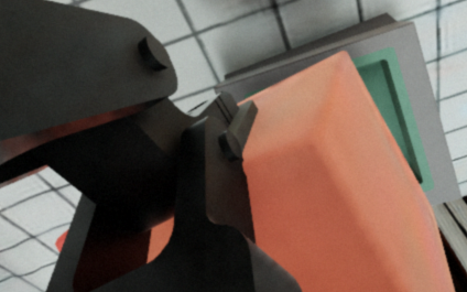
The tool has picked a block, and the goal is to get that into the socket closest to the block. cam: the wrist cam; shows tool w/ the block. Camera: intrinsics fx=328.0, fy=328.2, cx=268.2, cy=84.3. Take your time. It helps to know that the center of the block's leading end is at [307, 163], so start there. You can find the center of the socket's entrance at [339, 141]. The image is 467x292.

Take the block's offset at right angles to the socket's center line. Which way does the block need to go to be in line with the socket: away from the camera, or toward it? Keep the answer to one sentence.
It needs to go away from the camera.
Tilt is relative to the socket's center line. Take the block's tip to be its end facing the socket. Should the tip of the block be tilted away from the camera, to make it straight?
Yes
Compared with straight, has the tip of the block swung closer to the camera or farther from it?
closer
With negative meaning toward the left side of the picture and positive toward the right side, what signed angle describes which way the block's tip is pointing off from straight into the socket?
+13°
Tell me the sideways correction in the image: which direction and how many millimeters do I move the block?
Right, 16.1 mm
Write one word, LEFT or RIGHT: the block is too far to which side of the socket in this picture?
LEFT
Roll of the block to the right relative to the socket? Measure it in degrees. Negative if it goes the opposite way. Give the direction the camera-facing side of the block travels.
-11
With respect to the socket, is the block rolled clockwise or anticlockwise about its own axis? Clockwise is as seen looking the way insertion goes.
Anticlockwise
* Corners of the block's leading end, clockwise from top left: [197, 122], [346, 47], [434, 211], [278, 252]
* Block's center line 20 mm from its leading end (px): [297, 194]
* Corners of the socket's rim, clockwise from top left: [255, 100], [387, 57], [423, 183], [297, 216]
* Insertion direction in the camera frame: [0.08, -0.18, 0.98]
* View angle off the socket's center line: 22°
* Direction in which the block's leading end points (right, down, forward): [0.28, -0.30, 0.91]
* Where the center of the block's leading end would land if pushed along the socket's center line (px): [304, 128]
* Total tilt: 14°
